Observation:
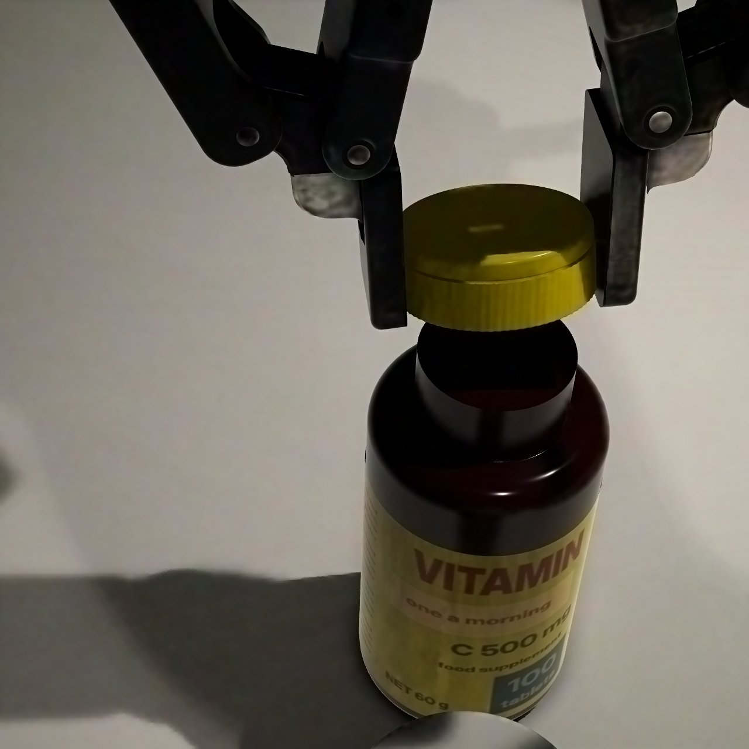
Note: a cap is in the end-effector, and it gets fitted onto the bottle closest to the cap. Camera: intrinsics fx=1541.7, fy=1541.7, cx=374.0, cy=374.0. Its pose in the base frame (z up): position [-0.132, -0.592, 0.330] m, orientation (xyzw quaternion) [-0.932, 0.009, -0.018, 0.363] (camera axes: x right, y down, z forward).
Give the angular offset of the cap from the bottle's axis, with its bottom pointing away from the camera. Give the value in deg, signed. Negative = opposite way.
-18
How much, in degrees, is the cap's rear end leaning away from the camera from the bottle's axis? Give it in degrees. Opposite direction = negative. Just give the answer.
18
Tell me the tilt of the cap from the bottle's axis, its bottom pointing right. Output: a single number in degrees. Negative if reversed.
8
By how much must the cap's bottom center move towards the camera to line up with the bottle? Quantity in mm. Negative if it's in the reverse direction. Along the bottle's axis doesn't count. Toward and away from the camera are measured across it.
8.9
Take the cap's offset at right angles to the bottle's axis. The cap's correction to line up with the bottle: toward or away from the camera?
Toward
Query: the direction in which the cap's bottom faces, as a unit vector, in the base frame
[0.09, -0.33, -0.94]
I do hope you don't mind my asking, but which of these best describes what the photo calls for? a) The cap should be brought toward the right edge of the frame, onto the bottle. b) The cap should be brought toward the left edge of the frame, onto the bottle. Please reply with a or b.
a
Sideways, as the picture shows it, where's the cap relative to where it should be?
Too far left
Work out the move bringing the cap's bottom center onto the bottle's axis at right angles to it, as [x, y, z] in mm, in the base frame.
[0.4, -9.1, 0.0]
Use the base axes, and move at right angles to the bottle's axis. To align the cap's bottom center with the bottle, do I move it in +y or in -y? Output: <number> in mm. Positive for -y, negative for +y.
9.1
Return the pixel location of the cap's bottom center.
x=495, y=286
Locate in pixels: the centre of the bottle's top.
x=497, y=350
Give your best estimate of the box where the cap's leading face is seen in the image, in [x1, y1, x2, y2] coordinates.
[395, 245, 597, 332]
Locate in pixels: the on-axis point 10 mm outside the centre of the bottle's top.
x=501, y=315
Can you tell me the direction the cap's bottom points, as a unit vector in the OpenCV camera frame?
[0.08, 0.88, 0.48]
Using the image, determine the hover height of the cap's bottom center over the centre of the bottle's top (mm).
8.9 mm
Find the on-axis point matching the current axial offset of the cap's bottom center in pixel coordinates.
x=501, y=319
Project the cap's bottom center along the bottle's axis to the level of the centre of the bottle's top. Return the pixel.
x=491, y=318
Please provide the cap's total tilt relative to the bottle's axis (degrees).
20 degrees
